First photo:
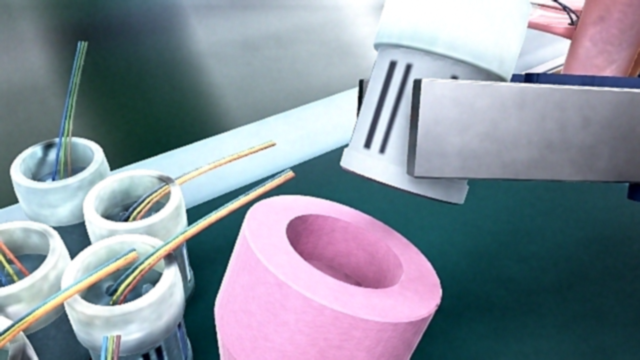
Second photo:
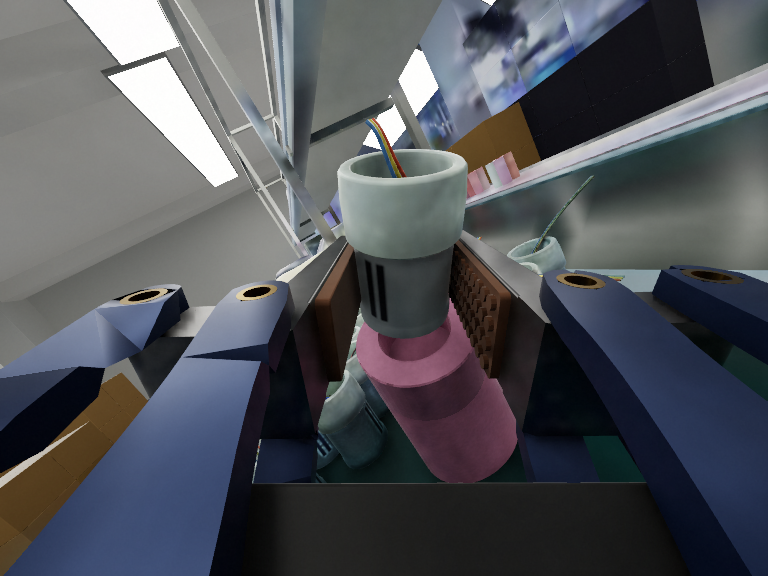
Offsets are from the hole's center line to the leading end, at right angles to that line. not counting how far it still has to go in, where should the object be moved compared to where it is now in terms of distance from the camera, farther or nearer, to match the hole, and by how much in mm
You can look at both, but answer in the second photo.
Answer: farther, 8 mm
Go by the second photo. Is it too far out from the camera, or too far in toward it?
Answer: Too far in toward the camera, 8 mm.
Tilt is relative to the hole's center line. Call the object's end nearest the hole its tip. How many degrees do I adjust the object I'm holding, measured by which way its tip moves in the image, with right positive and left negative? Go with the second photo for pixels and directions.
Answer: 15°
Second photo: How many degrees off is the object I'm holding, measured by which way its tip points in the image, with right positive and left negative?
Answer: -15°
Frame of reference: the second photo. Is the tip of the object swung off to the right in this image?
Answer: No.
